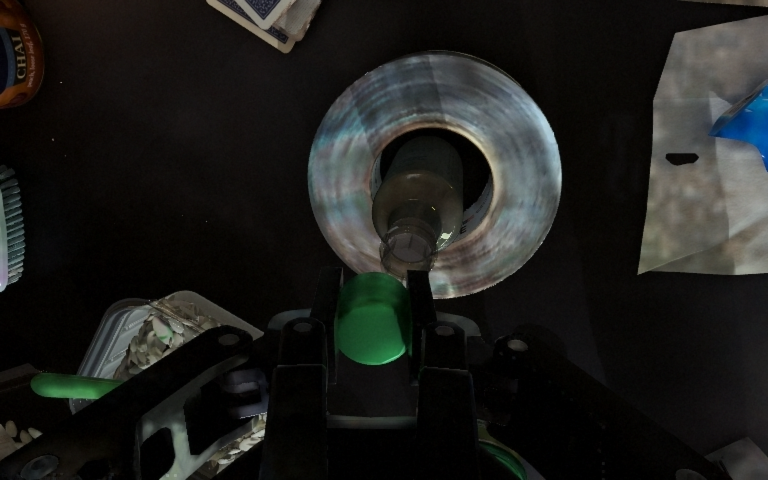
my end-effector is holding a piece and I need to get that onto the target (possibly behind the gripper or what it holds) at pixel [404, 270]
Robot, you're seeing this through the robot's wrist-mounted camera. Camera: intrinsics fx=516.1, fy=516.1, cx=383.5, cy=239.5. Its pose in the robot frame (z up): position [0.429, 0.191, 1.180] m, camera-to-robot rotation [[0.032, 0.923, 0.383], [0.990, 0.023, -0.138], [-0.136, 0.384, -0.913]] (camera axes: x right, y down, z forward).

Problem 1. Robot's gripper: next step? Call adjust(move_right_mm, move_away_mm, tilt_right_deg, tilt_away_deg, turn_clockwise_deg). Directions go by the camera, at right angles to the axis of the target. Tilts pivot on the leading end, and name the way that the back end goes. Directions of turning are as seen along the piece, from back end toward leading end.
adjust(7.8, 1.5, -9, 0, 0)
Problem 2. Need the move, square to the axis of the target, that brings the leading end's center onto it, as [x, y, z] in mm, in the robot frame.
[3.5, 7.1, 0.0]
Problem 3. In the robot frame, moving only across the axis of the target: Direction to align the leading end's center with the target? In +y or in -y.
+y
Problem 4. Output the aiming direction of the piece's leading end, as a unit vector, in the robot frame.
[-0.04, -0.15, -0.99]
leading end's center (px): [373, 303]
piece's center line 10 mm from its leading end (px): [373, 319]
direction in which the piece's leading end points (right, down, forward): [-0.01, -0.42, 0.91]
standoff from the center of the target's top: 34.0 mm
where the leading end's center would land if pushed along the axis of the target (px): [386, 261]
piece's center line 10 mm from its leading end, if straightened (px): [369, 318]
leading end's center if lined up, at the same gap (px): [394, 312]
